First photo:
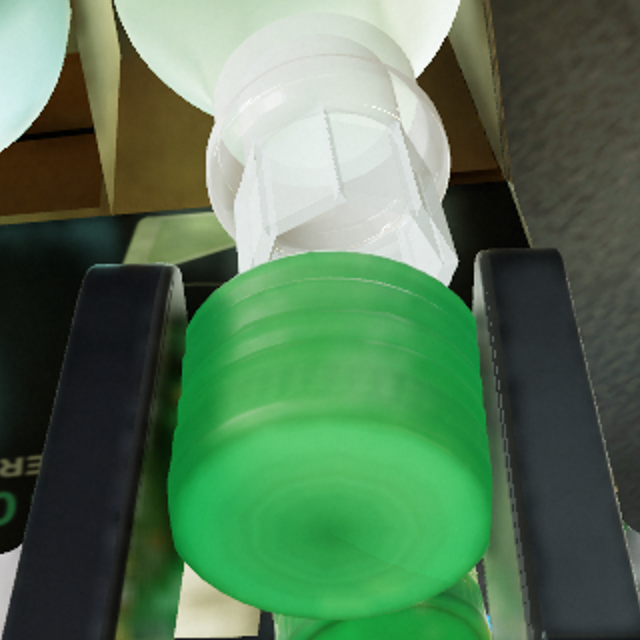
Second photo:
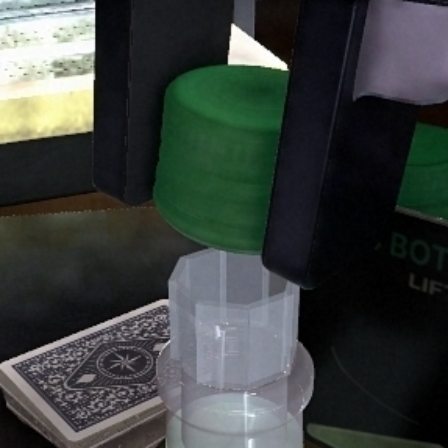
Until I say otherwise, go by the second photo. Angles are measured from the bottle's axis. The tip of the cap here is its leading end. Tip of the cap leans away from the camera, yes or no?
Yes
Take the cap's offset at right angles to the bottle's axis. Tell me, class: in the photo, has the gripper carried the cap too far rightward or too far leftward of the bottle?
It has carried it too far rightward.
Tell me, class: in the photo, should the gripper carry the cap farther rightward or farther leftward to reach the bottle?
It should carry it farther leftward.
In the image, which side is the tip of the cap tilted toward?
Left
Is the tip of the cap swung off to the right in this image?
No.
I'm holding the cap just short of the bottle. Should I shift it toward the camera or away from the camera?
I should shift it away from the camera.
